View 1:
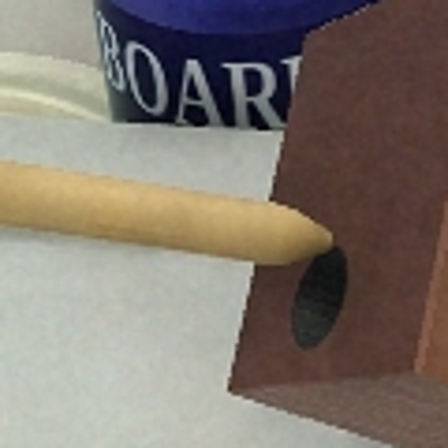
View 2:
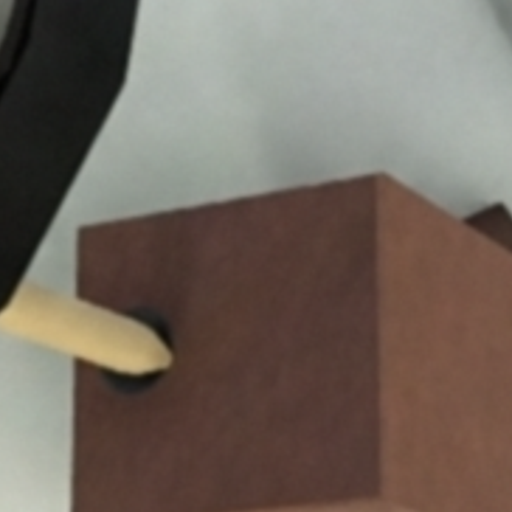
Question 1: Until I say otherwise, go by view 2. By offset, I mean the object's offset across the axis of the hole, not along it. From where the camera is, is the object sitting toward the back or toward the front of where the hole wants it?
front
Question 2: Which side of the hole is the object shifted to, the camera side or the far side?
The camera side, 5.0 mm.
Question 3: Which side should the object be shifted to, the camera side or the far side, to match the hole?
The far side, 5.0 mm.
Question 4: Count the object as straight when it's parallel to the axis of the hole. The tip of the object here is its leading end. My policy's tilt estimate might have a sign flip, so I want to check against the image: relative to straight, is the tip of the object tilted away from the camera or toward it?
The tip is tilted toward the camera.
